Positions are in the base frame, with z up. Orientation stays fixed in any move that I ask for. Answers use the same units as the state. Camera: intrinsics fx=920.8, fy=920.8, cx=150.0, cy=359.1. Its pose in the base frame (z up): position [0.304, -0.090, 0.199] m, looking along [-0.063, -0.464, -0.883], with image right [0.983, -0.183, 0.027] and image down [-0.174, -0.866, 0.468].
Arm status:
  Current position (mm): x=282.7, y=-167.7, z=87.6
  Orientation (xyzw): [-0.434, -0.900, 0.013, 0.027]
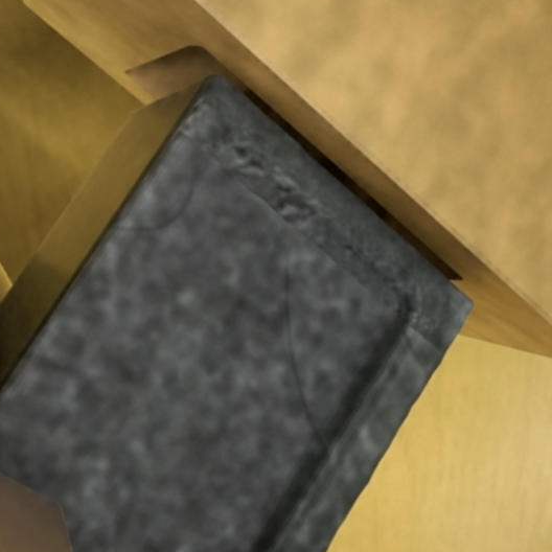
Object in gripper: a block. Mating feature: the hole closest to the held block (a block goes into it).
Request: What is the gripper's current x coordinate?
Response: 282.7 mm

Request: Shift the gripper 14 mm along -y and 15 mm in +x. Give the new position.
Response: x=297.7, y=-181.7, z=87.6

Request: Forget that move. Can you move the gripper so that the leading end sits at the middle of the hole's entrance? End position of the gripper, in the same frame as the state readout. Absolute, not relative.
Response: x=282.2, y=-165.3, z=80.7
